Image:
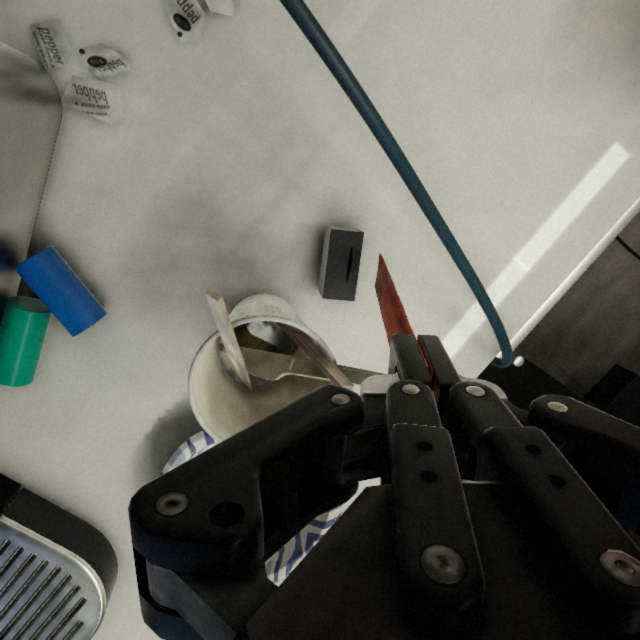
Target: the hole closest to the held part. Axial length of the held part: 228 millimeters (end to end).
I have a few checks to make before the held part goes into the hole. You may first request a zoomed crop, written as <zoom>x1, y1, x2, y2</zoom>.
<zoom>320, 200, 440, 320</zoom>
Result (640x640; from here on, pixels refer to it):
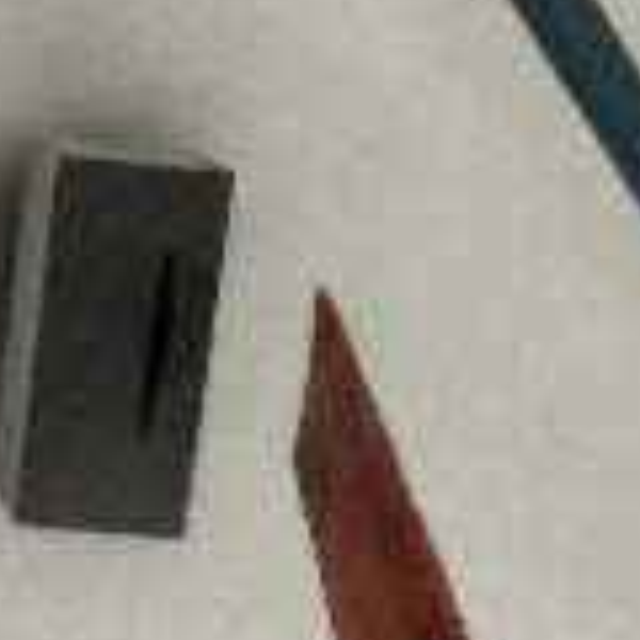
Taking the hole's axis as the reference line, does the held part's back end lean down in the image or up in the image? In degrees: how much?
Up, 1°
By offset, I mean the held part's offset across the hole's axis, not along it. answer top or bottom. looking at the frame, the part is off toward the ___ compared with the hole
bottom
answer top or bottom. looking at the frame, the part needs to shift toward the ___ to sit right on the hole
top
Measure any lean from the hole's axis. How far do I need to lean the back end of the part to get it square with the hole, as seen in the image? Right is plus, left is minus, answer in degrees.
10°
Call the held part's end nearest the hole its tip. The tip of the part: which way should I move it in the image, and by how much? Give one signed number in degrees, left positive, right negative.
10°
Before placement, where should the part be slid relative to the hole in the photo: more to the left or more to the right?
It should be slid more to the left.
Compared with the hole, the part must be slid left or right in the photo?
Left
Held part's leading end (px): [307, 372]
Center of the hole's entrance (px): [158, 348]
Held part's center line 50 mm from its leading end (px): [331, 446]
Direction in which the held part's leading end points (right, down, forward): [0.06, -0.27, 0.96]
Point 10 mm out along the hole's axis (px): [171, 361]
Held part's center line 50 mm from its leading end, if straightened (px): [403, 450]
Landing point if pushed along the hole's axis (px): [302, 368]
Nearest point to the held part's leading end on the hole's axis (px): [162, 352]
